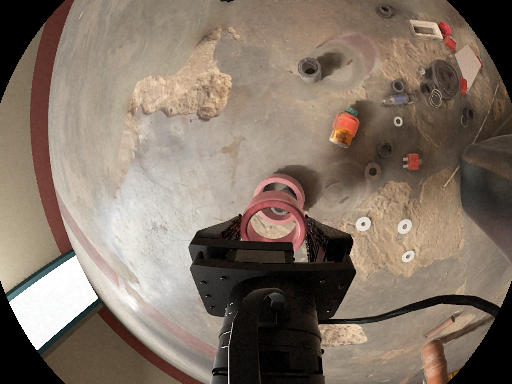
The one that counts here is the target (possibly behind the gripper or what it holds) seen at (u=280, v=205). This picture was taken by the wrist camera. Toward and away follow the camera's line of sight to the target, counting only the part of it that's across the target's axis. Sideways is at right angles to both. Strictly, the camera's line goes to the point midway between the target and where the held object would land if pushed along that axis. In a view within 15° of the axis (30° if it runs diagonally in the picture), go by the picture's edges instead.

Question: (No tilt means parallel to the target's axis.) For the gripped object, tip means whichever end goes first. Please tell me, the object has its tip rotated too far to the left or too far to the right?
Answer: Too far to the left.
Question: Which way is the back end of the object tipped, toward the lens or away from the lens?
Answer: Toward the lens
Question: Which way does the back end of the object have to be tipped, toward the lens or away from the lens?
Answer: Away from the lens
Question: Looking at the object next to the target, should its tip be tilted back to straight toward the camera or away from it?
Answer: Its tip should be tilted back toward the camera.
